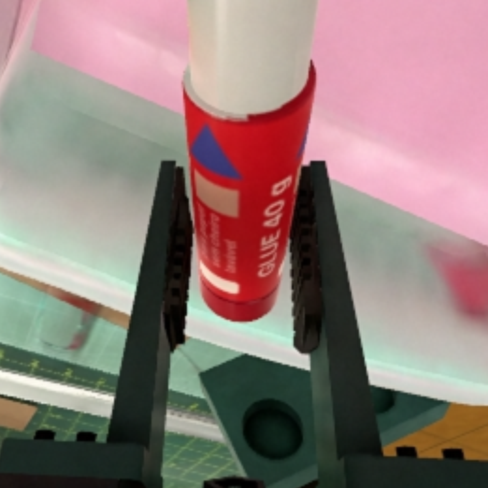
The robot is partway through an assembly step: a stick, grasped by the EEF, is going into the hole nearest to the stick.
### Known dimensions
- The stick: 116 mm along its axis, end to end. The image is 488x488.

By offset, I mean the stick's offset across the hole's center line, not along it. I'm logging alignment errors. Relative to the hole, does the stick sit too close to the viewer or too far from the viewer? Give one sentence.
It sits too far from the viewer.
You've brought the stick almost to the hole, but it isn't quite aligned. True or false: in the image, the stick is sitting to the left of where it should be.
True
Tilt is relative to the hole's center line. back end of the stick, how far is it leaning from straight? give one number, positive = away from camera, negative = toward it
-9°
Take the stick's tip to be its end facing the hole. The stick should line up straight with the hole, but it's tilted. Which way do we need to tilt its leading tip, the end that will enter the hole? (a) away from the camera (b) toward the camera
b
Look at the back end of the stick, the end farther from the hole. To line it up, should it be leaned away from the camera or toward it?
Away
